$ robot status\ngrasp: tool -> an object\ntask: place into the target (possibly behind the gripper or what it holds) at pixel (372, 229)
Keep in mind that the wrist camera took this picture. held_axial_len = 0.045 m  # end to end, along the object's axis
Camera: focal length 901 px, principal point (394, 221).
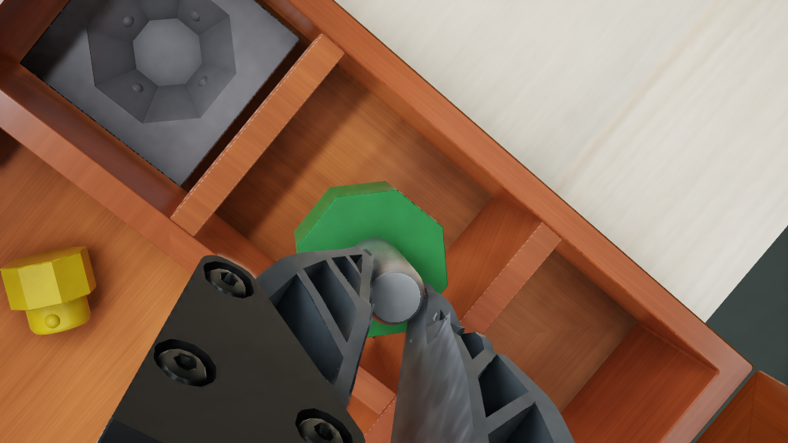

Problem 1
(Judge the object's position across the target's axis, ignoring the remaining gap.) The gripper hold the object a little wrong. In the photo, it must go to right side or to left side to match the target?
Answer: Right side
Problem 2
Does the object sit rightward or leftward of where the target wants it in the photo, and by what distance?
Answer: Leftward, 2 mm
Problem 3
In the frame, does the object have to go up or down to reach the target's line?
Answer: It has to go up in the frame.
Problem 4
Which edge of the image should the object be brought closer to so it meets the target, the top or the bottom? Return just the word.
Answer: top
